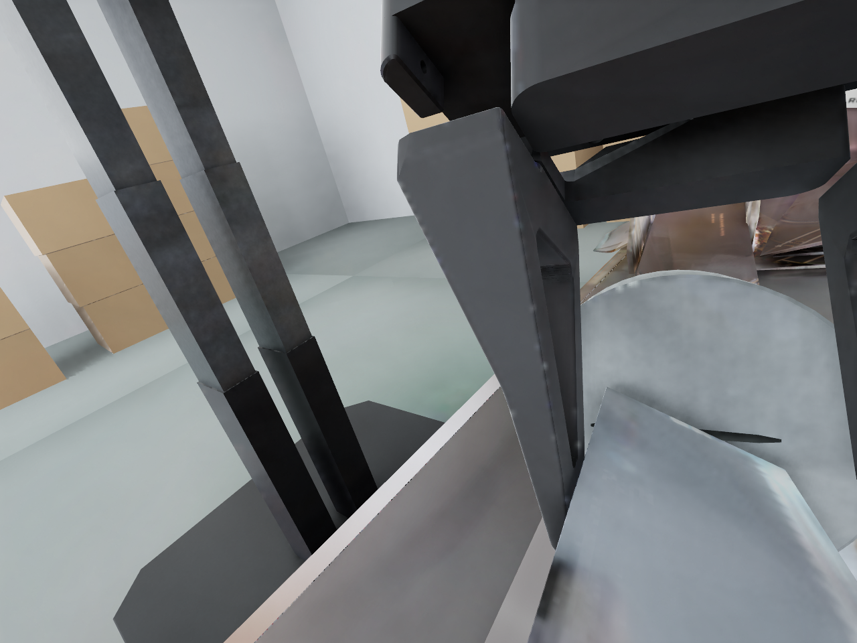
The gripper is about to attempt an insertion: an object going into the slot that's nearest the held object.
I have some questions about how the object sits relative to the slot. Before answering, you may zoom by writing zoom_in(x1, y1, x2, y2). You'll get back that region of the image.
zoom_in(517, 303, 857, 643)
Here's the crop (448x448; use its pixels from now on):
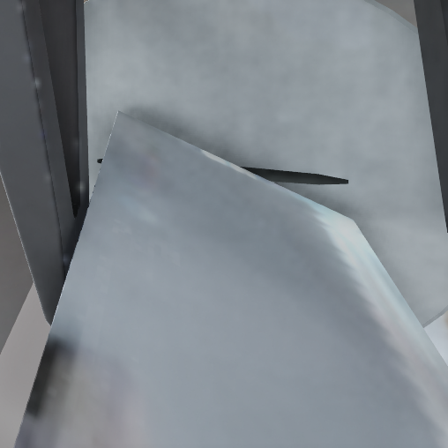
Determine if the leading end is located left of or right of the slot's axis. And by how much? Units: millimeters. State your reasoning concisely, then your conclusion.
Leading end at (226, 162), slot at (210, 170)
Gap along the axis ≈ 3.1 mm
Pushed straight in, it lands at (225, 156)
Its miss has a component of 16.6 px right
Scale that way ≈ 5.11 px/mm
Offset = 16.6 / 5.11 = 3.2 mm
Final answer: Right, 3.2 mm
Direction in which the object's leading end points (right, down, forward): [0.46, -0.14, 0.87]
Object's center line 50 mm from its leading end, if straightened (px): (254, 292)
